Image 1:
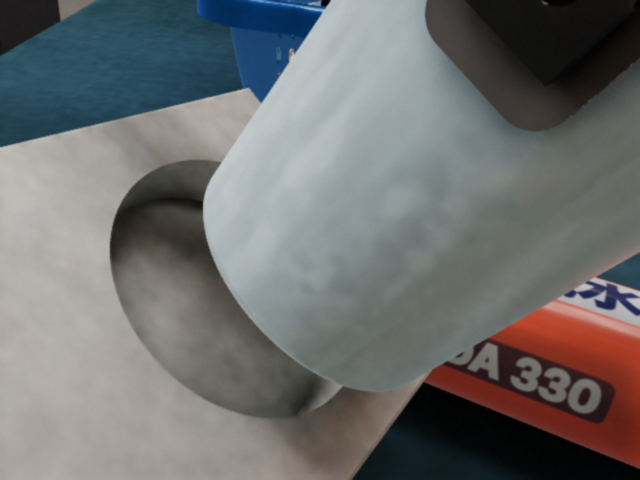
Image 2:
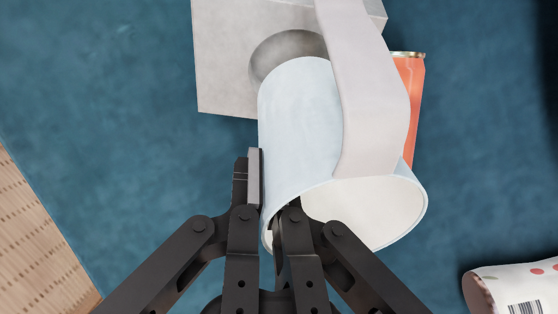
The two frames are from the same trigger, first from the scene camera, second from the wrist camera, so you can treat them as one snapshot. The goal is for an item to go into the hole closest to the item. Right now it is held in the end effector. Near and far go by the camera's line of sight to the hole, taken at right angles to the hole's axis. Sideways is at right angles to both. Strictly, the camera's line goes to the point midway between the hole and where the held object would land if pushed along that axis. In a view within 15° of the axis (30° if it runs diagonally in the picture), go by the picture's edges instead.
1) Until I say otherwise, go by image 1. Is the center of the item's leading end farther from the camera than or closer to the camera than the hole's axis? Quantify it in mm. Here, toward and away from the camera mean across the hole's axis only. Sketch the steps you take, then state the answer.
Image 1: leading end at x=317, y=271, hole at x=250, y=276
Image 2: leading end at x=302, y=96, hole at x=295, y=74
Let g be the gap along the axis, d the offset away from image 1's camera, and s the offset downward in image 1
s ≈ 8.8 mm
In image 1 it looks 12.0 mm out along the axis: 0.7 g + 0.71 d - 0.03 s = 12.0
In image 2 it looks 4.5 mm across the axis (right is positive): 0.99 d - 0.12 s = 4.5
Solving: g = 11.8 mm, d = 5.6 mm
Answer: farther, 5.6 mm
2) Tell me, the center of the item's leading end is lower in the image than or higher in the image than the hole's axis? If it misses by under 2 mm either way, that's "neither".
lower
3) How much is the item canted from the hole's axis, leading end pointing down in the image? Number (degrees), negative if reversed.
+3
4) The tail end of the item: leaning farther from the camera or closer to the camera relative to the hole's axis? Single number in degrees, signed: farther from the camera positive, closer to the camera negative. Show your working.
Leading end at x=317, y=271
30 mm back along its center line: x=410, y=184
If it were straight, that would be at x=408, y=198
The difference has a component of 12.8 px farther from the camera
At about 2.47 px/mm, that's 12.8 / 2.47 = 5.2 mm
Its tail end leans asin(5.2 / 30) = 10° that way, so its leading end points closer to the camera
Answer: +10
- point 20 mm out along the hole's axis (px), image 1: x=300, y=232
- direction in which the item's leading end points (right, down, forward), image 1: [-0.63, 0.61, 0.48]
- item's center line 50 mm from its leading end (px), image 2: x=318, y=147
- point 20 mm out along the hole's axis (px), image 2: x=295, y=92
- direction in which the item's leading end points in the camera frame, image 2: [-0.15, -0.73, 0.67]
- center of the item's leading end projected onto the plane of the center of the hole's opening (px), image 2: x=301, y=85
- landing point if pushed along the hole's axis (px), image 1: x=287, y=294
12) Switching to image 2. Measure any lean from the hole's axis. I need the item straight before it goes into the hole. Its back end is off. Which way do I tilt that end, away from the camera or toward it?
Away from the camera.
